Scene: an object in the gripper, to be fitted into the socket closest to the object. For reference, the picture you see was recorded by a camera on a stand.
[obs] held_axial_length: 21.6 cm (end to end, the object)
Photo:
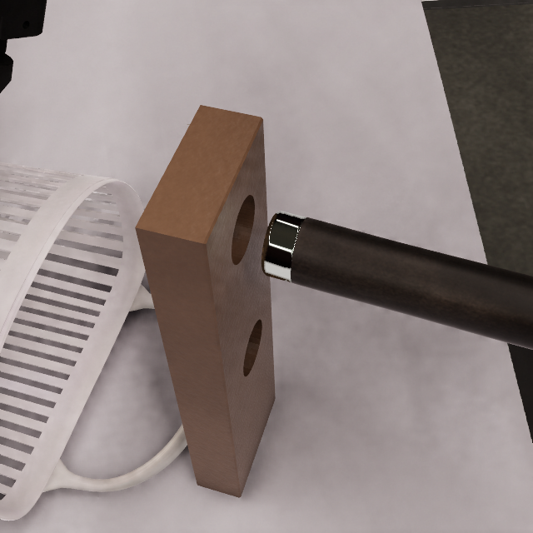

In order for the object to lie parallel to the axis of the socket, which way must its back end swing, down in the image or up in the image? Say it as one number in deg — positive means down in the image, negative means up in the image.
-1
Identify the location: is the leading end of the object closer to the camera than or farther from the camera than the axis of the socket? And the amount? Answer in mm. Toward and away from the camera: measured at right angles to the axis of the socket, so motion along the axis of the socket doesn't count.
Farther, 0.5 mm
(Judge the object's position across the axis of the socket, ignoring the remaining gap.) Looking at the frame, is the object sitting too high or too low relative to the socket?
Too low
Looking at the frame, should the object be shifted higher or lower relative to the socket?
Higher
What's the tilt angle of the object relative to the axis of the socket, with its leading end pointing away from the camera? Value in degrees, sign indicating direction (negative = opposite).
0
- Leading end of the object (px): [269, 242]
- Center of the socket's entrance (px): [243, 229]
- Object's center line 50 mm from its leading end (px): [446, 285]
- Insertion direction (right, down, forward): [-0.95, -0.23, 0.21]
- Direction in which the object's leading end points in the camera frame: [-0.95, -0.24, 0.20]
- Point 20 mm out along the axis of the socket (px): [311, 245]
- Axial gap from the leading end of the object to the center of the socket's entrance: 8.0 mm
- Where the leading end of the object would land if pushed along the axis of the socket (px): [242, 235]
